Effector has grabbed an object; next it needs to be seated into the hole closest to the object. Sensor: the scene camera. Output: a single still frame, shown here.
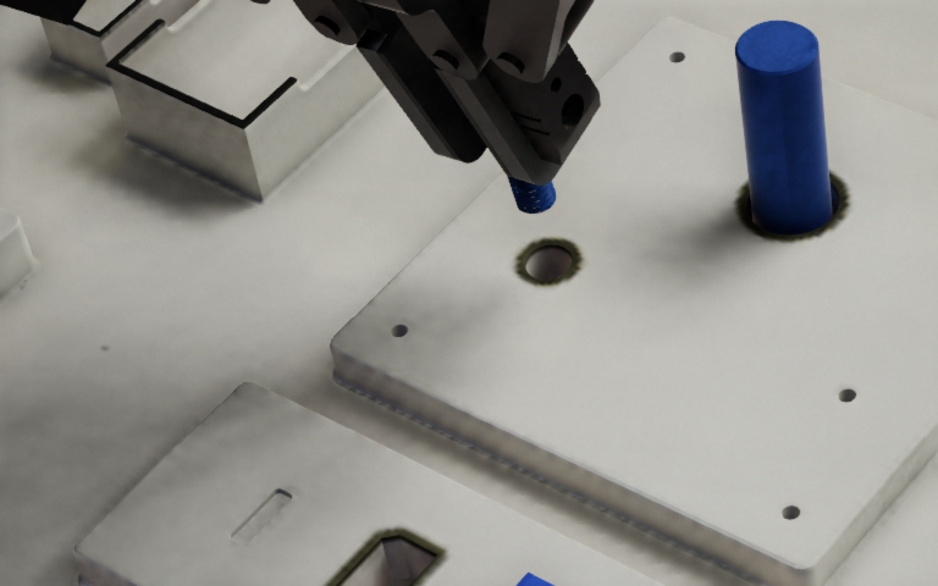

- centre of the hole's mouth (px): (548, 261)
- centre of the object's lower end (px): (537, 201)
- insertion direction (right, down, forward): [0.13, 0.71, 0.69]
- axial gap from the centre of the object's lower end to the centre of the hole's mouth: 18 mm
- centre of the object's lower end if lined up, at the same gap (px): (537, 194)
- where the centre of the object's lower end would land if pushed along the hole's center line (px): (548, 268)
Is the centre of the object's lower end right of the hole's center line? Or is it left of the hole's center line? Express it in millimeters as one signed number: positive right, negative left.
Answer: 0
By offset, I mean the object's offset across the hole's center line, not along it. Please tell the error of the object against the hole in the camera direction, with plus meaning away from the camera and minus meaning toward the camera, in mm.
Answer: -2 mm
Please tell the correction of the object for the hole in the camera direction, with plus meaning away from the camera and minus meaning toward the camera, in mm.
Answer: +2 mm
